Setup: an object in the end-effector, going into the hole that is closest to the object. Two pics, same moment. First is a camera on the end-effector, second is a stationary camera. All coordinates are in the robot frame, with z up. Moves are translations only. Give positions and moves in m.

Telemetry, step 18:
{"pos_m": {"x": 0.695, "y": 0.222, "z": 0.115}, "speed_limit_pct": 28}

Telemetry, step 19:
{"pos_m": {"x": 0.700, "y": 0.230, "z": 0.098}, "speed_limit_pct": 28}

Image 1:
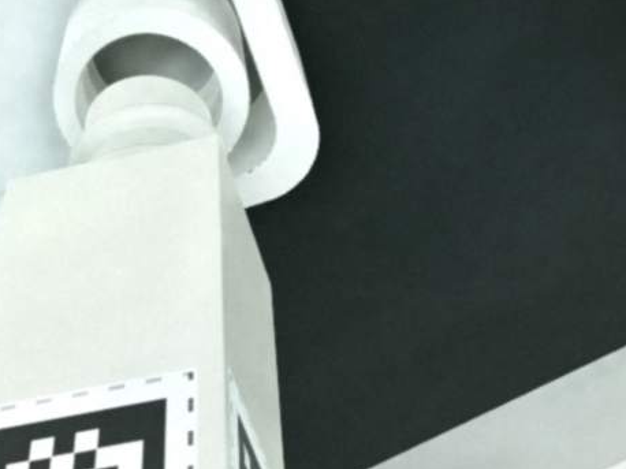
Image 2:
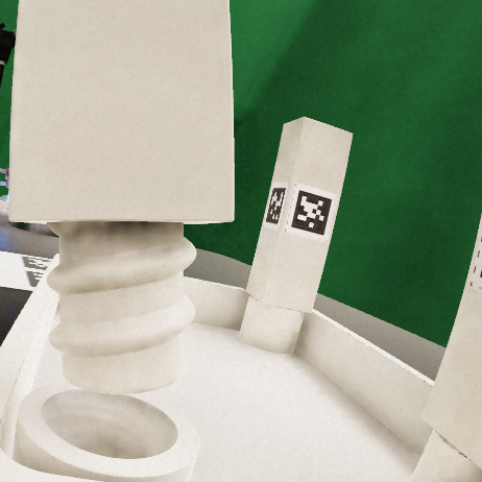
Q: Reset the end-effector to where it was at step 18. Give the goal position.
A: {"x": 0.695, "y": 0.222, "z": 0.115}
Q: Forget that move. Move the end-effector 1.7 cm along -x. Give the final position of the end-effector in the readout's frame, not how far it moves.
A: {"x": 0.683, "y": 0.230, "z": 0.098}
